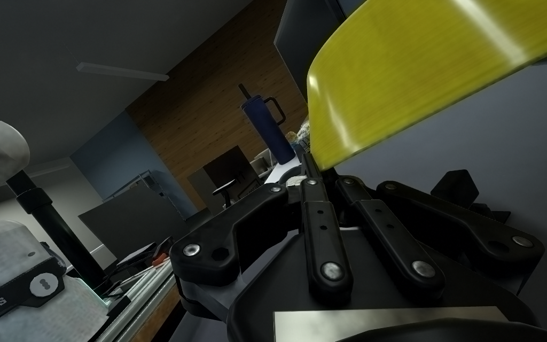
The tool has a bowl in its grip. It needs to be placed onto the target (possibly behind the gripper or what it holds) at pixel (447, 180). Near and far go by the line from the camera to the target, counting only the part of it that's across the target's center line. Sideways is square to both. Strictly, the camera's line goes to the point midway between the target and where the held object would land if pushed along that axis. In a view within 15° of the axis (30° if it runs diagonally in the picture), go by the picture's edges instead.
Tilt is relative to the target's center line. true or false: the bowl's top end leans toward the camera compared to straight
false
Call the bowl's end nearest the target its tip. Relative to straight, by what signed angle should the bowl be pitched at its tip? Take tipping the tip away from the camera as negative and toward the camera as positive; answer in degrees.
-15°
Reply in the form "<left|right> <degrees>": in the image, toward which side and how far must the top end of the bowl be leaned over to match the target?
right 2
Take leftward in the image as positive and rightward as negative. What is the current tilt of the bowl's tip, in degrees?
-2°
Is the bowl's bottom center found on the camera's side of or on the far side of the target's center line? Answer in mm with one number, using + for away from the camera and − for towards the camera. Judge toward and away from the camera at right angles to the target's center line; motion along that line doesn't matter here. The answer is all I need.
-12
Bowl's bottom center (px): [436, 113]
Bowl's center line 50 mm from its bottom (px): [397, 47]
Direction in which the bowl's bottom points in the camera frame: [0.46, 0.89, -0.09]
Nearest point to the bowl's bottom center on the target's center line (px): [414, 119]
